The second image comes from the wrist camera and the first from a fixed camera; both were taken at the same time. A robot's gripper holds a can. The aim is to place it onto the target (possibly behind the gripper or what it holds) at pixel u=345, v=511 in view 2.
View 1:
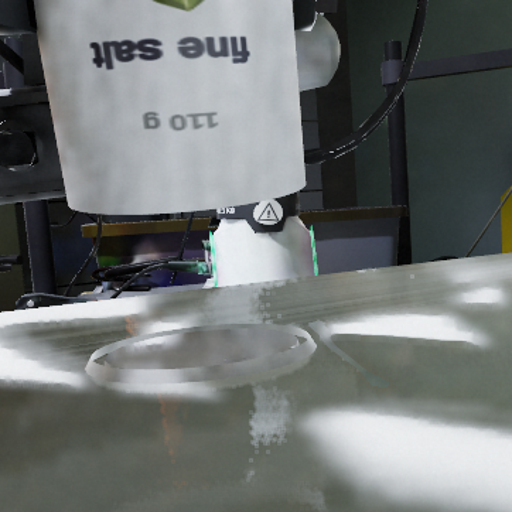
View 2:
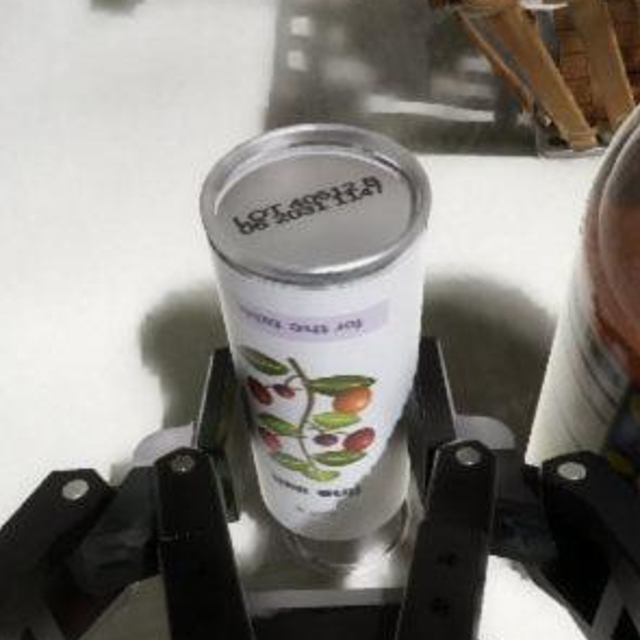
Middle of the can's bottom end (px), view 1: (191, 191)
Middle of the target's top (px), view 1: (204, 344)
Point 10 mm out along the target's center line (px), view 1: (199, 289)
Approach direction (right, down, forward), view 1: [0.06, 0.99, 0.12]
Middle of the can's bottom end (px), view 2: (334, 476)
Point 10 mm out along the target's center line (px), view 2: (341, 498)
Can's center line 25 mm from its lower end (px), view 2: (330, 419)
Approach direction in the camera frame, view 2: [0.08, 0.39, 0.92]
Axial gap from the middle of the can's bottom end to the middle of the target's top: 0.027 m
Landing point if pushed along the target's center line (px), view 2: (344, 512)
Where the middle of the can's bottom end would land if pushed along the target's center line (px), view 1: (204, 344)
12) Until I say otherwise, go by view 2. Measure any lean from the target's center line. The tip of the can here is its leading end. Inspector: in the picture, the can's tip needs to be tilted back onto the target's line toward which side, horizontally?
Right
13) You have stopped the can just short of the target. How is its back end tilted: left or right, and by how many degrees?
Right, 6.2°
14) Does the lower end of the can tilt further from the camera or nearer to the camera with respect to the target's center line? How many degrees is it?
8.5 degrees nearer
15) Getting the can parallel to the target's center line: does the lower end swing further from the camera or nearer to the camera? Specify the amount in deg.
8.5 degrees further
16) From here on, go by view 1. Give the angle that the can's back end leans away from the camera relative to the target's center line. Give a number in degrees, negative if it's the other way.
-10.3
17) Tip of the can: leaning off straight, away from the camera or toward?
Away
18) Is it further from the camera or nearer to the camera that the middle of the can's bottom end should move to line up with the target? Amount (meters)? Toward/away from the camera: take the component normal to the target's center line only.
0.001 m nearer
